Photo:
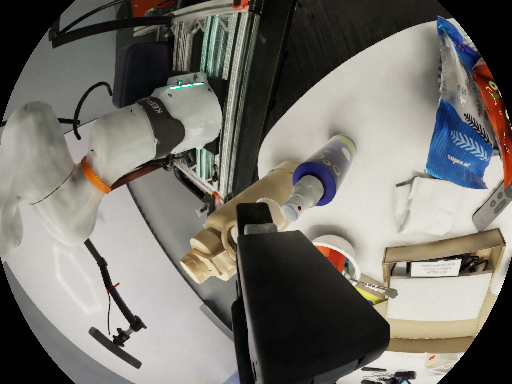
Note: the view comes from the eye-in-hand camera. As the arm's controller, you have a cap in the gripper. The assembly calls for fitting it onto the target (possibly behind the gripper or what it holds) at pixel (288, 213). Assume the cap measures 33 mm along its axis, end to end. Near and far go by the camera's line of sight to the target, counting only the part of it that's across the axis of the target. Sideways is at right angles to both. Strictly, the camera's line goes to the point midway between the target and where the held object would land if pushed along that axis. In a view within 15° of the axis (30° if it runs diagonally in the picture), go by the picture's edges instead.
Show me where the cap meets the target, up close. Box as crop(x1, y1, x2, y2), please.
crop(240, 130, 340, 230)
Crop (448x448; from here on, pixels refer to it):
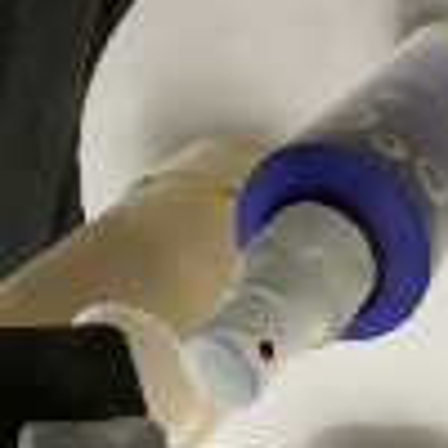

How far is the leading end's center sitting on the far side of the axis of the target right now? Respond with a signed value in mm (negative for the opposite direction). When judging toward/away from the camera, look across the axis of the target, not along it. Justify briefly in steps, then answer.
Leading end at [136, 373], target at [219, 373]
Gap along the axis ≈ 16.9 mm
Pushed straight on, it lands at [187, 323]
Its miss has a component of 14.1 px nearer to the camera
Scale that way ≈ 3.75 px/mm
Offset = 14.1 / 3.75 = 3.8 mm
Final answer: -3.8
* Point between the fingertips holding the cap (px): [42, 400]
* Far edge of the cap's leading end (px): [104, 408]
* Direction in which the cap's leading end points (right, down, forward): [0.60, -0.47, 0.65]
